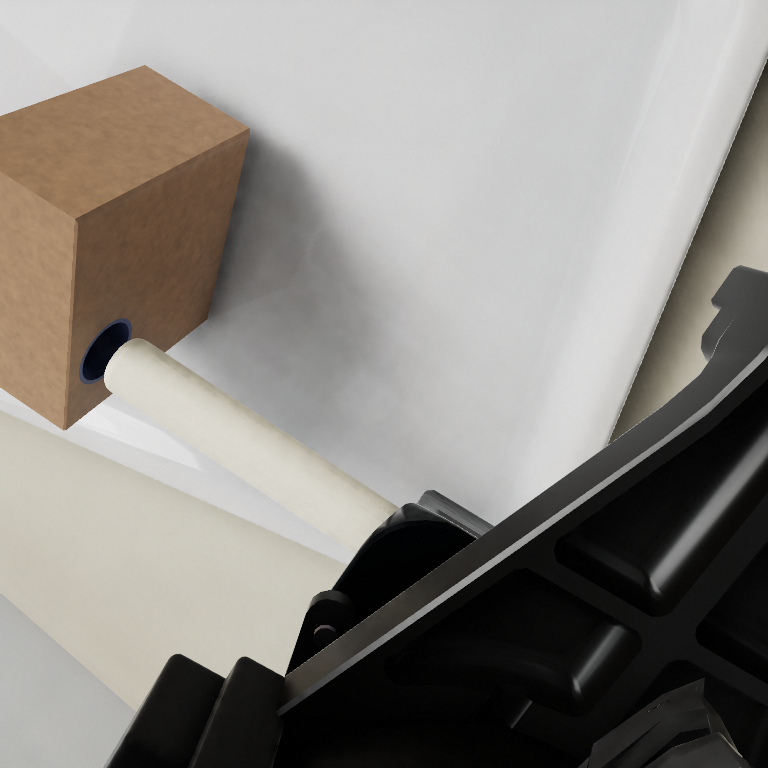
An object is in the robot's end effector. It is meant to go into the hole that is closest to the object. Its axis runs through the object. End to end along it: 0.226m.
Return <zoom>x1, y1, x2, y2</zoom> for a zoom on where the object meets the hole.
<zoom>0, 190, 340, 530</zoom>
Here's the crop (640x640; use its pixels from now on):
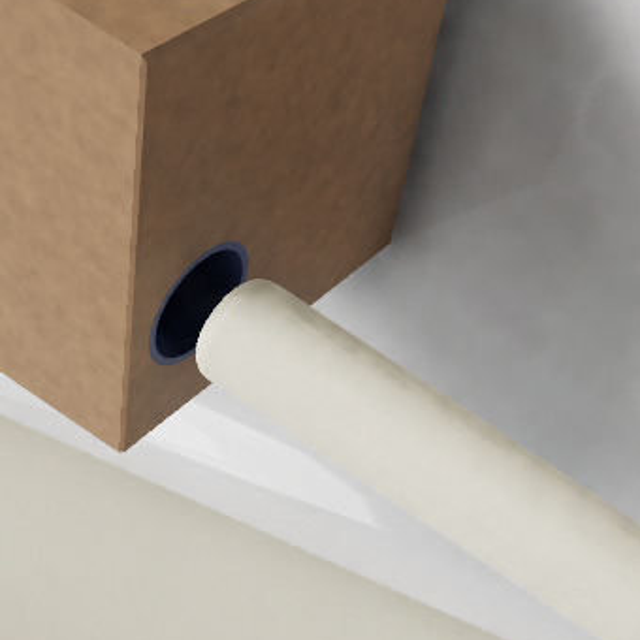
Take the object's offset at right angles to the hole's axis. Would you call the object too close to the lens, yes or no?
Yes
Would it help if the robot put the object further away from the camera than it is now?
Yes
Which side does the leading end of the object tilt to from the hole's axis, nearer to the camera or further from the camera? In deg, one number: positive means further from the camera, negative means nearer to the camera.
-5
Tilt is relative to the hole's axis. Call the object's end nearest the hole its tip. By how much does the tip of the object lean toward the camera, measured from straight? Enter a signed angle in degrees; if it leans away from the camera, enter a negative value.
5°
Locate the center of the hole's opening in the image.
[200, 304]
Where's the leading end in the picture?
[224, 319]
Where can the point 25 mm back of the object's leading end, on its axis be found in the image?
[394, 432]
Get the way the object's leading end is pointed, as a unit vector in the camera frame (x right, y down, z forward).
[-0.84, -0.55, 0.04]
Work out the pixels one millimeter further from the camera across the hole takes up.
3.5
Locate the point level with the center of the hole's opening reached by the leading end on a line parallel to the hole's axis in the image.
[184, 293]
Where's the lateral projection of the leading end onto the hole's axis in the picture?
[238, 329]
